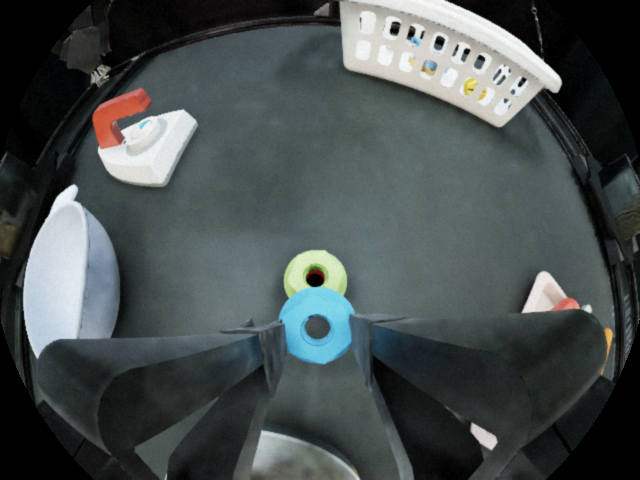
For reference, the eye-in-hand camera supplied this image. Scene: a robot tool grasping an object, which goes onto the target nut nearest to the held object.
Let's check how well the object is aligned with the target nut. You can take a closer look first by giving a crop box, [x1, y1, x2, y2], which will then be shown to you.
[210, 220, 440, 450]
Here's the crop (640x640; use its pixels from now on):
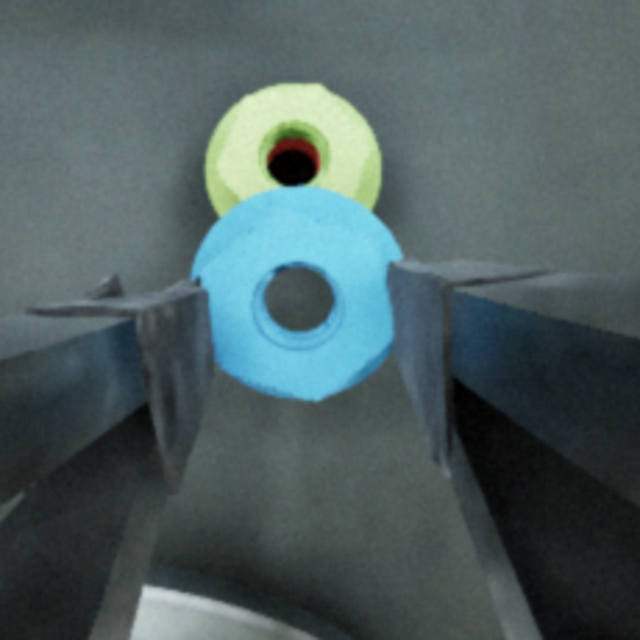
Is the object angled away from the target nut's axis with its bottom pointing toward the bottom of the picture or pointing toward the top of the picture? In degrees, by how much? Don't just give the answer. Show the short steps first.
Bottom at [299, 293]
10 mm back along its center line: [298, 303]
If it were straight, that would be at [300, 294]
The difference has a component of 9.1 px toward the bottom of the picture
At about 6.95 px/mm, that's 9.1 / 6.95 = 1.3 mm
Its rear end leans asin(1.3 / 10) = 7° that way, so its bottom points toward the top of the picture
Final answer: 7° up
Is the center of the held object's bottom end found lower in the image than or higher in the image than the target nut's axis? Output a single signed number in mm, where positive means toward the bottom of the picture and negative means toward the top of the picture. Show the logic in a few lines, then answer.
Bottom at [299, 293], target nut at [294, 155]
Gap along the axis ≈ 7.5 mm
Pushed straight on, it lands at [298, 293]
Its miss has a component of 138.1 px toward the bottom of the picture
Scale that way ≈ 5.78 px/mm
Offset = 138.1 / 5.78 = 23.9 mm
Final answer: 23.9
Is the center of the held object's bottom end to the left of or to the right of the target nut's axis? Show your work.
Bottom at [299, 293], target nut at [294, 155]
Gap along the axis ≈ 7.5 mm
Pushed straight on, it lands at [298, 293]
Its miss has a component of 4.6 px to the right
Scale that way ≈ 5.87 px/mm
Offset = 4.6 / 5.87 = 0.8 mm
Final answer: right
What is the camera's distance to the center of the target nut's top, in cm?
11.1 cm
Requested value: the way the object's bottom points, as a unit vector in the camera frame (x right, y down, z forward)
[0.01, 0.23, 0.97]
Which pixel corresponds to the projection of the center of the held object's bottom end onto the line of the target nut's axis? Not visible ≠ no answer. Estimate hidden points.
[295, 146]
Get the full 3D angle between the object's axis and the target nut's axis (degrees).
8
